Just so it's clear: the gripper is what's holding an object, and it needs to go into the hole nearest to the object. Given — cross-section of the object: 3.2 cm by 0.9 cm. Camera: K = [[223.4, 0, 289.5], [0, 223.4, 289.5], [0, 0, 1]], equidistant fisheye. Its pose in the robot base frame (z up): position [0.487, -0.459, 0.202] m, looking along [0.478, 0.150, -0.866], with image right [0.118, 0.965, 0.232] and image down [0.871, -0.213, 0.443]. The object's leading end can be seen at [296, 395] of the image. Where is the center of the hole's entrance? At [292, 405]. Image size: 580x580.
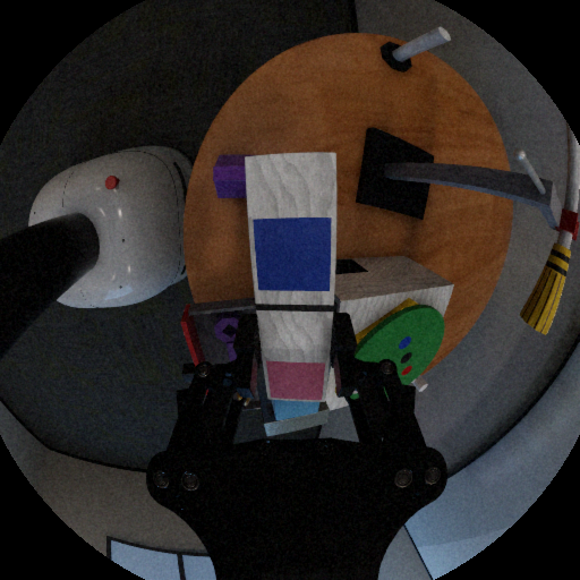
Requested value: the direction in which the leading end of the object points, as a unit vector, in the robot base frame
[0.99, -0.11, 0.08]
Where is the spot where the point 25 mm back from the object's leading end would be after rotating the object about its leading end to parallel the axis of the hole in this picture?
[296, 366]
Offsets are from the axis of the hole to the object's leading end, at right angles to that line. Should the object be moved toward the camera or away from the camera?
away from the camera
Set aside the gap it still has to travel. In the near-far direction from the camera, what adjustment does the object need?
Move it farther from the camera.
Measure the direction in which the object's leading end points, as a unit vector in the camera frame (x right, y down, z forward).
[0.03, 0.92, 0.39]
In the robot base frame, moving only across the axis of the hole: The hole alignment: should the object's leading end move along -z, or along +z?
-z
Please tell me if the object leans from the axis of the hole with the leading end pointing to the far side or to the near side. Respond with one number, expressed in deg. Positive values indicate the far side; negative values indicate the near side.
-4
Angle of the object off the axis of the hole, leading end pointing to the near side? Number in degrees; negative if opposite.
+4
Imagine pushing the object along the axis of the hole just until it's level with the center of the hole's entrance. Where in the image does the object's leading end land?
[296, 427]
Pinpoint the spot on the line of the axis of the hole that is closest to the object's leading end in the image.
[291, 370]
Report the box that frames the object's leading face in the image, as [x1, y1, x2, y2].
[267, 388, 325, 402]
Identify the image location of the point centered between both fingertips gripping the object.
[295, 332]
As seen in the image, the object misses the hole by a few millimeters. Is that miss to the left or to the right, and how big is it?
To the right, 3 mm
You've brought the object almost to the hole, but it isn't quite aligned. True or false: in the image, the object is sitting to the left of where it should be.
False
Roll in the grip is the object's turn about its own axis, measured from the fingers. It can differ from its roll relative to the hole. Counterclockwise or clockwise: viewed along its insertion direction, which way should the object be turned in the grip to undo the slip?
It should be turned counterclockwise in the grip.
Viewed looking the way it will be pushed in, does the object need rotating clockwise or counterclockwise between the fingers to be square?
counterclockwise
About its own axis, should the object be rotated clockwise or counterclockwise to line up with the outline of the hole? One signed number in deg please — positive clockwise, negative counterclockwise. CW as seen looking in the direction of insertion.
-19
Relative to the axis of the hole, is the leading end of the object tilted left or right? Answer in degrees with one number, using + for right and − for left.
+1
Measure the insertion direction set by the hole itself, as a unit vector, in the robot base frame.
[1.00, -0.10, 0.00]
